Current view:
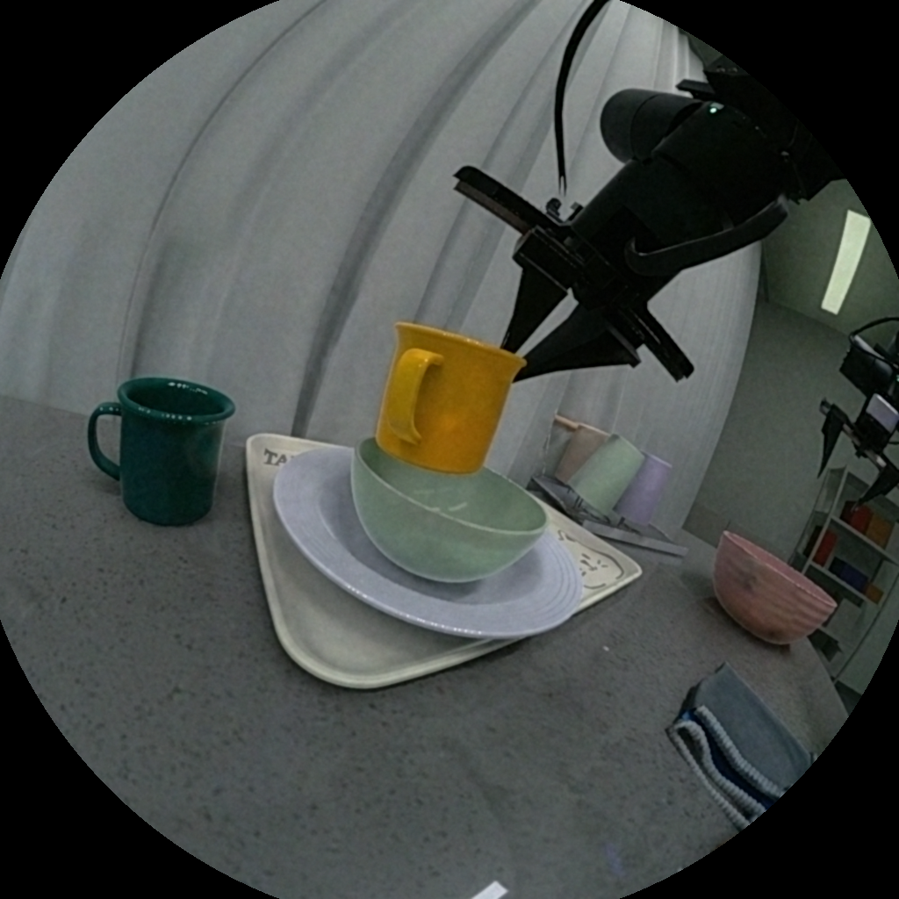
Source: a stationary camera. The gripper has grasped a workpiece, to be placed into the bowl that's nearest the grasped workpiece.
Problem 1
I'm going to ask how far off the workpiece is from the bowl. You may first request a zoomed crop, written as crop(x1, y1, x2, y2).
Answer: crop(150, 140, 620, 610)
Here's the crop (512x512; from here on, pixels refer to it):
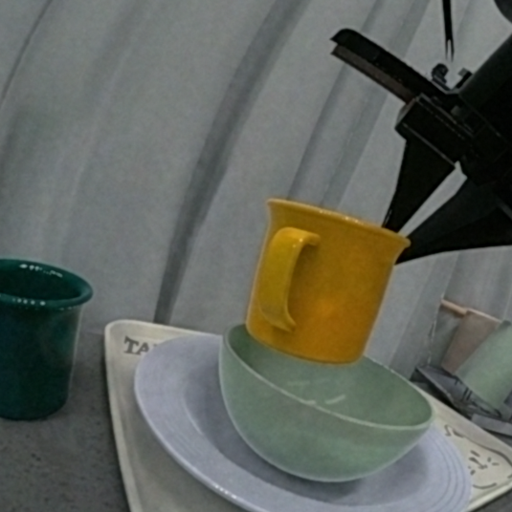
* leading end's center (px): x=304, y=340
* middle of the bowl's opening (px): x=332, y=367
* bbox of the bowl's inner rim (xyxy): [227, 323, 431, 426]
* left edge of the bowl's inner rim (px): x=233, y=326
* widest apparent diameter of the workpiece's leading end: 119 px
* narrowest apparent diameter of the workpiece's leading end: 35 px
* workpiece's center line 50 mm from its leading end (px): x=328, y=255
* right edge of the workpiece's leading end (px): x=360, y=357
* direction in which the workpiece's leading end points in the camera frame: [-0.28, 0.92, 0.27]
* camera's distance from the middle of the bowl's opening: 21.9 cm
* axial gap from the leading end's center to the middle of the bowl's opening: 11.6 mm
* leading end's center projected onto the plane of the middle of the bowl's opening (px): x=297, y=358

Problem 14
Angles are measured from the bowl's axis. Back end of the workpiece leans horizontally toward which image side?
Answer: Left

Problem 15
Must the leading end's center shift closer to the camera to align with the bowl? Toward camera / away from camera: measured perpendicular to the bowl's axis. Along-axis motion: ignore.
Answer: no

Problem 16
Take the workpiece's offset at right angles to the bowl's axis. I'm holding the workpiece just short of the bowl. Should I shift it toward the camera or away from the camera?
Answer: I should shift it away from the camera.

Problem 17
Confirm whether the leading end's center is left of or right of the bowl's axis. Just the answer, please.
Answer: left

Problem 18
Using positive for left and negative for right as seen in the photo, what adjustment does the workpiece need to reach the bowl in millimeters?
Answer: -21.5 mm

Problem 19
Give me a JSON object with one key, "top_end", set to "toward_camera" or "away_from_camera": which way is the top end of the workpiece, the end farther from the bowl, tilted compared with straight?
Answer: {"top_end": "toward_camera"}

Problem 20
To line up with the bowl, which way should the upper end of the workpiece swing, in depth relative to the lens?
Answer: Away from the lens
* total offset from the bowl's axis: 24.2 mm
